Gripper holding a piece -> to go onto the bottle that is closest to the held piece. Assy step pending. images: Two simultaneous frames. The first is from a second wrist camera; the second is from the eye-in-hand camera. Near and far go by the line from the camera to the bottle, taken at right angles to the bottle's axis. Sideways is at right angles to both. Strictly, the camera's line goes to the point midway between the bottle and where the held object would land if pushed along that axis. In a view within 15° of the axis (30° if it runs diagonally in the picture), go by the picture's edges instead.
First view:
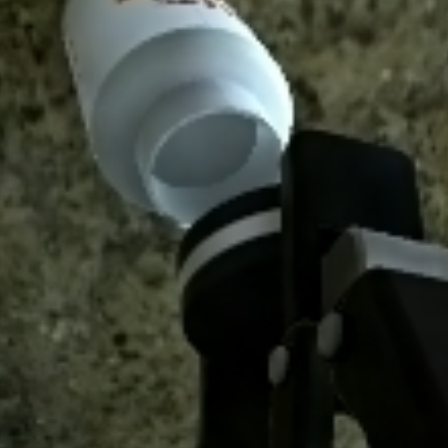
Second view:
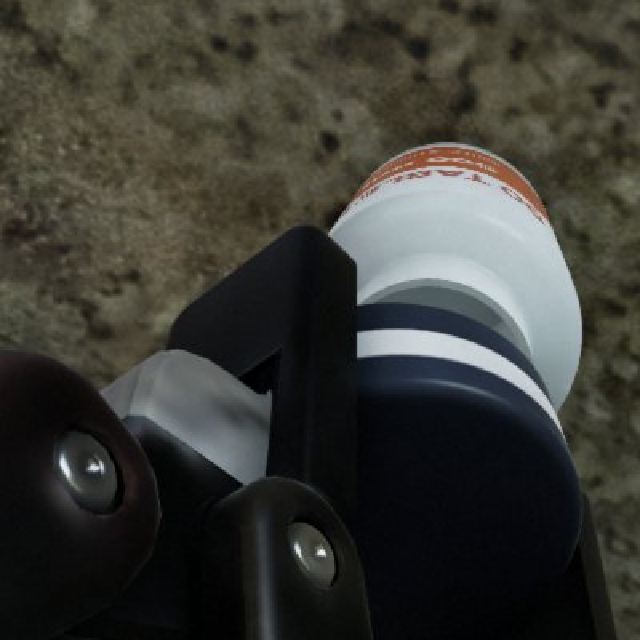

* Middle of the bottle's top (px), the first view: [216, 172]
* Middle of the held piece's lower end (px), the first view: [287, 252]
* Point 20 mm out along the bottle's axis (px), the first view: [240, 220]
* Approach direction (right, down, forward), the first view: [-0.26, -0.58, 0.77]
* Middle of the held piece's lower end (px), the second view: [379, 449]
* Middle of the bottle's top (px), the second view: [429, 379]
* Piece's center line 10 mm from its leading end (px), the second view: [388, 511]
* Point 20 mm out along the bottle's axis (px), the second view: [423, 427]
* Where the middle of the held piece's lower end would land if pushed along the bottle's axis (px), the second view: [403, 341]
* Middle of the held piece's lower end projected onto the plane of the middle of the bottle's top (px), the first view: [227, 144]

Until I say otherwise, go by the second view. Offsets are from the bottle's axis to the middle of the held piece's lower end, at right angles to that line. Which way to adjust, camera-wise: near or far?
Far.

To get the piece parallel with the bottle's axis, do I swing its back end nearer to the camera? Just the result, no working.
Yes

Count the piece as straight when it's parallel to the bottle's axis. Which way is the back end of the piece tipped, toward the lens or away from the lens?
Away from the lens

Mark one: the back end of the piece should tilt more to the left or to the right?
left

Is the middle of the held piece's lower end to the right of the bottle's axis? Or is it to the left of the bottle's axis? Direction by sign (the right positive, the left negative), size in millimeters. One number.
-4.8

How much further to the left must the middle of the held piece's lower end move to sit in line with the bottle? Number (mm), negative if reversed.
-4.8

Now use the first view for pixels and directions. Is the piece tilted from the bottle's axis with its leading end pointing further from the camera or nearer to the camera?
Nearer
